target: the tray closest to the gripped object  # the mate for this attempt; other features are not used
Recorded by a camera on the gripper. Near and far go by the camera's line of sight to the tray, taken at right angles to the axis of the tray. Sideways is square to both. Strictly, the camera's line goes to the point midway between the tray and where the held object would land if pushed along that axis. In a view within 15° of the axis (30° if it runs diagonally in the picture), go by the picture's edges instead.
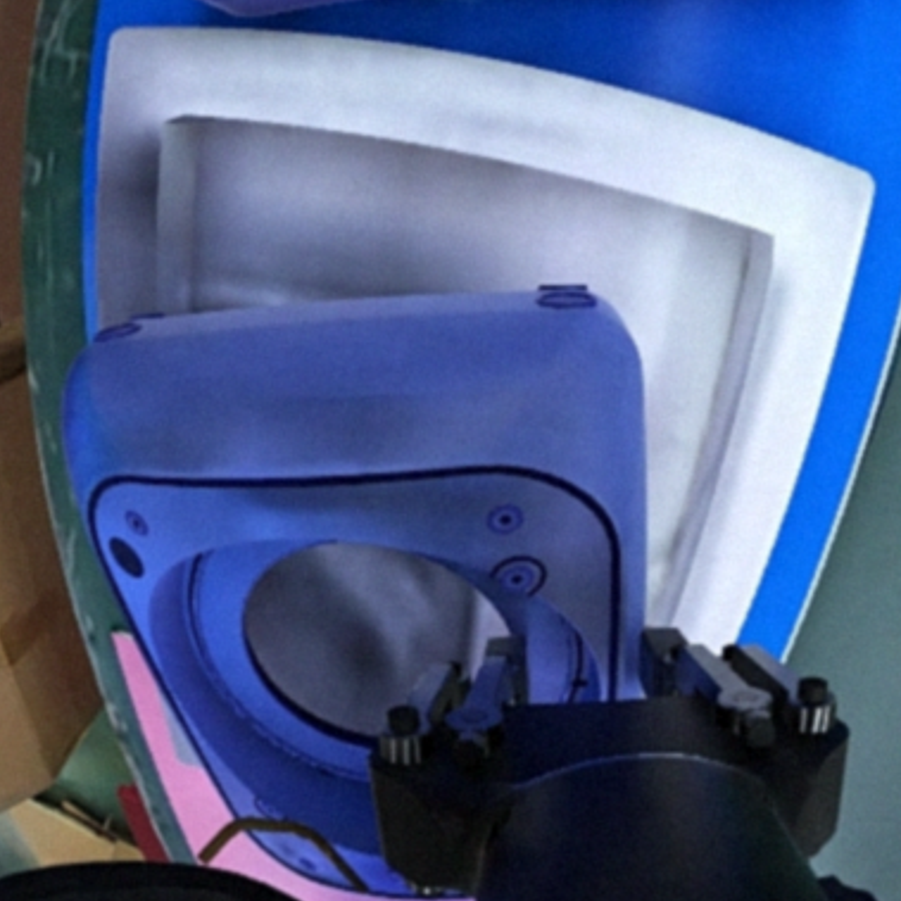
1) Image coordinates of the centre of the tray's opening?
[411, 551]
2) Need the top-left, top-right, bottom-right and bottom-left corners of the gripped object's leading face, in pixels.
[87, 323], [647, 277], [624, 800], [264, 799]
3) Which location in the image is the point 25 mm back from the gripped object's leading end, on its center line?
[377, 671]
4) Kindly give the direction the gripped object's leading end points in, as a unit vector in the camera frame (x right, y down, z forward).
[-0.07, -0.43, 0.90]
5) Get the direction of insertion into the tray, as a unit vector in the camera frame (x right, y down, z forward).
[-0.02, -0.41, 0.91]
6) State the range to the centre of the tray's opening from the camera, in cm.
24.2 cm
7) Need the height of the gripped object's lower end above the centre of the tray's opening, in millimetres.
18
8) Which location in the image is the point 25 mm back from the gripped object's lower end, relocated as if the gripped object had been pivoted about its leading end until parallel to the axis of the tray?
[373, 670]
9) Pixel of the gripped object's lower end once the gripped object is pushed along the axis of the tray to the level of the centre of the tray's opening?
[399, 593]
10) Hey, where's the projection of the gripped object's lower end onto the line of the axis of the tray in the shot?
[401, 580]
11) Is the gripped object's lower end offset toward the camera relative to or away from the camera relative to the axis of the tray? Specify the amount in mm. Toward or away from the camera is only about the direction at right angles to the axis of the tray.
21 mm away
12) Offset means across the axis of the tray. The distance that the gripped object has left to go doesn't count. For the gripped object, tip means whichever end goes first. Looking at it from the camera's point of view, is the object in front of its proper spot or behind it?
behind
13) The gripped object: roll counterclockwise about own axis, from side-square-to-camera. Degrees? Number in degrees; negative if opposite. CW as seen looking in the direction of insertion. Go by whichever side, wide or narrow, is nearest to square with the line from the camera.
+20
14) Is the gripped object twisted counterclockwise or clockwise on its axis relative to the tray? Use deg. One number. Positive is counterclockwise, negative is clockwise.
+11
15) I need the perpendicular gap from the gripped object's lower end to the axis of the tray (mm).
21
